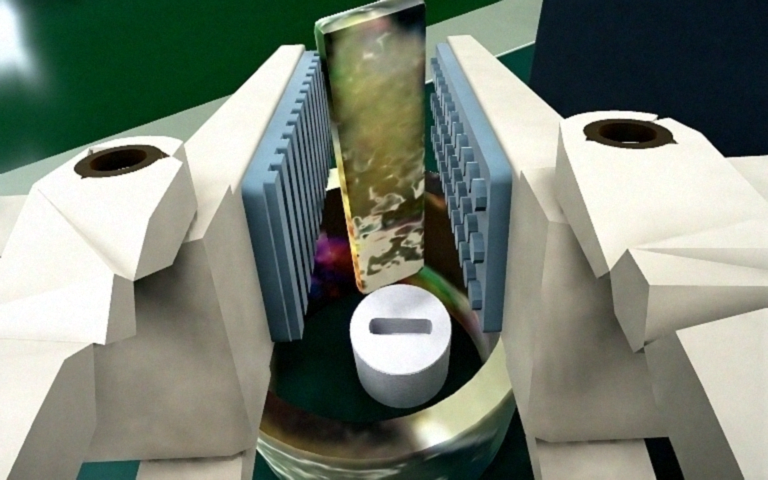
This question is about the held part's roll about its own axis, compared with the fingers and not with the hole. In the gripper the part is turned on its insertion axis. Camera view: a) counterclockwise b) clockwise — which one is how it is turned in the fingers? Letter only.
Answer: a
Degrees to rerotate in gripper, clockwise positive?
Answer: +23°
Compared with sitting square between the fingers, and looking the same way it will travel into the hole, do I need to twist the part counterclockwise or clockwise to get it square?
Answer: clockwise
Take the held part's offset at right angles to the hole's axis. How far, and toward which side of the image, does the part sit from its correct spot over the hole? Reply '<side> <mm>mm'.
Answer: left 2mm
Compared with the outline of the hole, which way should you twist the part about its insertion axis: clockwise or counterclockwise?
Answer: Twist it clockwise.
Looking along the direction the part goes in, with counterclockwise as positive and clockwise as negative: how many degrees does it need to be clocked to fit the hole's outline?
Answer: -27°
